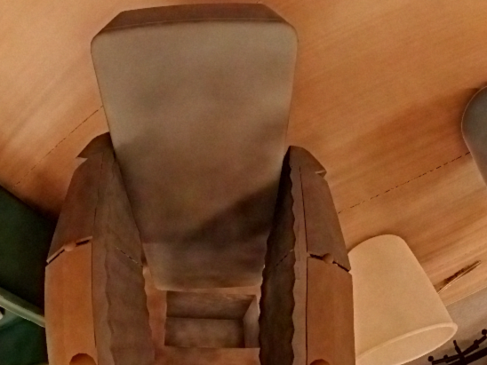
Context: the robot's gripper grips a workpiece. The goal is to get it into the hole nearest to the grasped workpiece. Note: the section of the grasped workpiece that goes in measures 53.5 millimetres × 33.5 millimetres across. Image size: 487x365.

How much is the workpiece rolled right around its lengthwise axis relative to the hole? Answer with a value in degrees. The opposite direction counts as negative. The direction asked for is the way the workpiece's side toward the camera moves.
1
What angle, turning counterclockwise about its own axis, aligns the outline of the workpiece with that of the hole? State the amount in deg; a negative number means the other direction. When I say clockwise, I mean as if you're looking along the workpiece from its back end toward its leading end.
-1
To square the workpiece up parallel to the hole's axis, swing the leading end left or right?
Left
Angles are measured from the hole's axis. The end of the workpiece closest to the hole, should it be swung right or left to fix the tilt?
It should be swung left.
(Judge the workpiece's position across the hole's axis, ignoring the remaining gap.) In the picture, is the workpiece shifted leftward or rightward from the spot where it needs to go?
It's shifted leftward.
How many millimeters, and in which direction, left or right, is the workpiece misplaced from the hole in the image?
11 mm, left
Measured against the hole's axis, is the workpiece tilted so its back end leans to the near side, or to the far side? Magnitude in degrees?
Near side, 3 deg
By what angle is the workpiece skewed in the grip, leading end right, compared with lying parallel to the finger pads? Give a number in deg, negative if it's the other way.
2
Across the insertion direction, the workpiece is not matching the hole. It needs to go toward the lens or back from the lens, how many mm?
Toward the lens, 17 mm.
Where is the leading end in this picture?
x=207, y=262
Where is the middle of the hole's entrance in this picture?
x=212, y=319
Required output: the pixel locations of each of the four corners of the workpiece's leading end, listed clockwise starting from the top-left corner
x=161, y=240, x=250, y=236, x=258, y=287, x=157, y=291
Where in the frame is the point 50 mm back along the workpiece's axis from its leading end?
x=203, y=194
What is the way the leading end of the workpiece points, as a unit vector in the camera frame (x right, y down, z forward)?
[0.05, 0.66, 0.75]
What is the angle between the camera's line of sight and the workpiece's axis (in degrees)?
34 deg
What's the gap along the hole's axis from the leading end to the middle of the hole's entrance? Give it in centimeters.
2.8 cm
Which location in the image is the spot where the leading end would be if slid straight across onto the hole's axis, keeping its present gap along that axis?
x=220, y=295
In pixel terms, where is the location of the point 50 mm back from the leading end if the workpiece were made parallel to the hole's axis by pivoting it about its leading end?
x=221, y=193
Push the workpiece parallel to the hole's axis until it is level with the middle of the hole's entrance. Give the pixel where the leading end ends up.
x=201, y=289
